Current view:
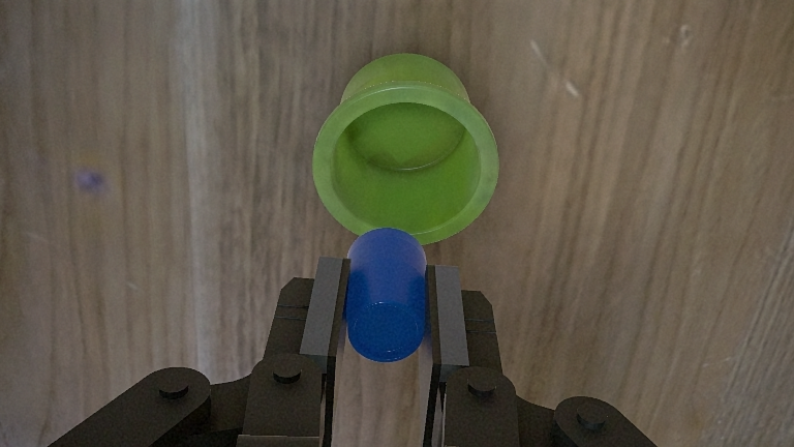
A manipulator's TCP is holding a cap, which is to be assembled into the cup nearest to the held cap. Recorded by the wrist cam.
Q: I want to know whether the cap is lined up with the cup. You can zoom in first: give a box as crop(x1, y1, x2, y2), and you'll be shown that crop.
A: crop(220, 0, 650, 430)
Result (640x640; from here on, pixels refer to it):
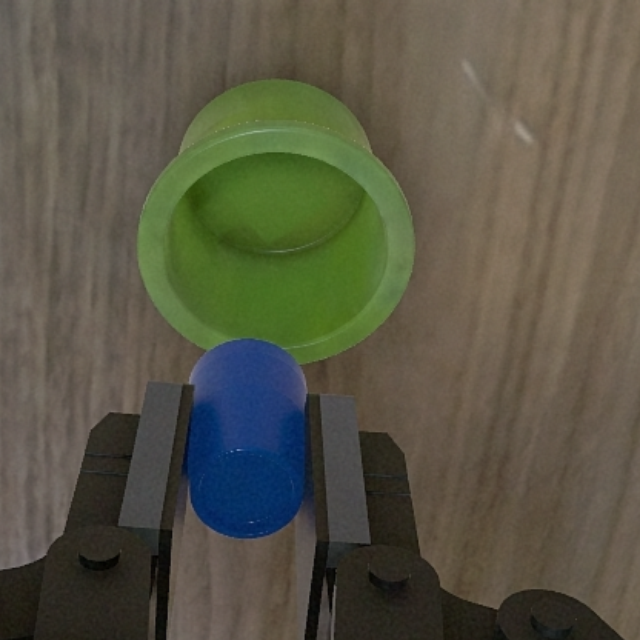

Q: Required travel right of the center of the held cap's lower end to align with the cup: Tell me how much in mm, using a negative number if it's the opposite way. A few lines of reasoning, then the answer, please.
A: Leading end at [247, 388], cup at [275, 254]
Gap along the axis ≈ 45.4 mm
Pushed straight in, it lands at [250, 242]
Its miss has a component of 25.1 px left
Scale that way ≈ 5.4 px/mm
Offset = 25.1 / 5.4 = 4.6 mm
Answer: +4.6

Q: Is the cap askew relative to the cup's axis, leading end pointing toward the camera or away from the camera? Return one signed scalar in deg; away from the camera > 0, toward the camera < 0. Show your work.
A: Leading end at [247, 388]
20 mm back along its center line: [246, 462]
If it were straight, that would be at [245, 471]
The difference has a component of 8.7 px toward the camera
At about 5.37 px/mm, that's 8.7 / 5.37 = 1.6 mm
Its tail end leans asin(1.6 / 20) = 5° that way, so its leading end points away from the camera
Answer: +5

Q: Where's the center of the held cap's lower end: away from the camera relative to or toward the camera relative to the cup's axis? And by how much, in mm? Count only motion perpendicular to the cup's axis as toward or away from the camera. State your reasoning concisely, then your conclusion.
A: Leading end at [247, 388], cup at [275, 254]
Gap along the axis ≈ 45.4 mm
Pushed straight in, it lands at [250, 242]
Its miss has a component of 12.6 px toward the camera
Scale that way ≈ 4.66 px/mm
Offset = 12.6 / 4.66 = 2.7 mm
Answer: 2.7 mm toward

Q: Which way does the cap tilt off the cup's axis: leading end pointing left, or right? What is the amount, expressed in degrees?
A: 0°
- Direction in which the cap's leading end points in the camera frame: [0.00, -0.49, 0.87]
